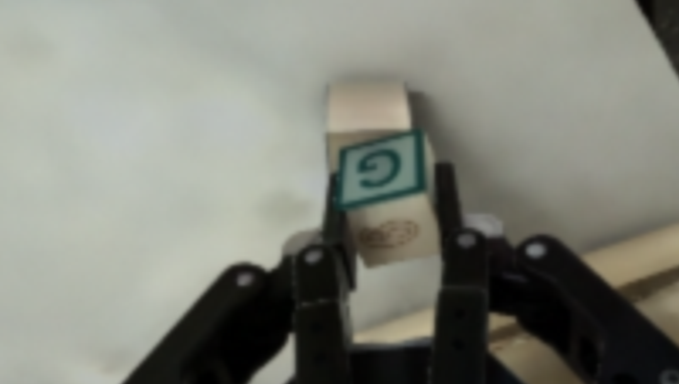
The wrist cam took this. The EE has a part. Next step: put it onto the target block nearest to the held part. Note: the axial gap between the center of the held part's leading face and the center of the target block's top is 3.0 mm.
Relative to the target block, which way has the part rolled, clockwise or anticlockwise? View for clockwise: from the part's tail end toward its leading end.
Anticlockwise

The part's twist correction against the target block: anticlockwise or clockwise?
The twist correction is clockwise.

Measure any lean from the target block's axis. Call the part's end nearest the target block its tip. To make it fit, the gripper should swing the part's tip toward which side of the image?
Left

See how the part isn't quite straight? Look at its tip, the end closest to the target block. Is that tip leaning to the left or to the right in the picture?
Right

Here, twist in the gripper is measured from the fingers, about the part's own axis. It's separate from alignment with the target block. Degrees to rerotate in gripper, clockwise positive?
+13°

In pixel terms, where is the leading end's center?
(394, 168)

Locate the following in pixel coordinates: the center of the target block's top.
(369, 164)

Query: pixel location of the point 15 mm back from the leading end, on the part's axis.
(394, 199)

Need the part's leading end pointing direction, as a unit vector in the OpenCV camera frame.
[-0.02, -0.72, 0.69]

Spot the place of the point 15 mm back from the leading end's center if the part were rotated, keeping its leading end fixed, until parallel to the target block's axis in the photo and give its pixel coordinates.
(397, 197)

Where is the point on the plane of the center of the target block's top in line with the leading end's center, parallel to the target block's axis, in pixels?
(394, 162)
